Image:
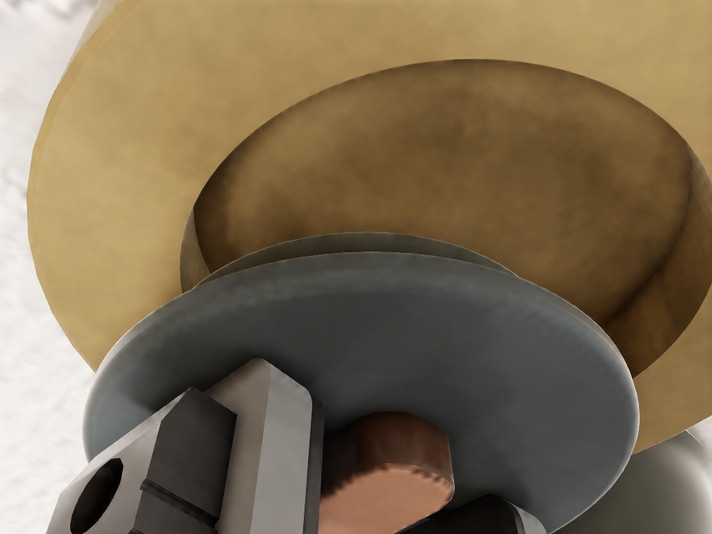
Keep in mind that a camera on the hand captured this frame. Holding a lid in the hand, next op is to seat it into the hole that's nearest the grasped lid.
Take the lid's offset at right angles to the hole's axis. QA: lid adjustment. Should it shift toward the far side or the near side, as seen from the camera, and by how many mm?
Near side, 4.6 mm
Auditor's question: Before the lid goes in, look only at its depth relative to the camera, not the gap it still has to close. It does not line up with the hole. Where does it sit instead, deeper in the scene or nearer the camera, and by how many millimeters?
Deeper in the scene, 4.6 mm
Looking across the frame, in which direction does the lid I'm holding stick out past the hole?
To the left.
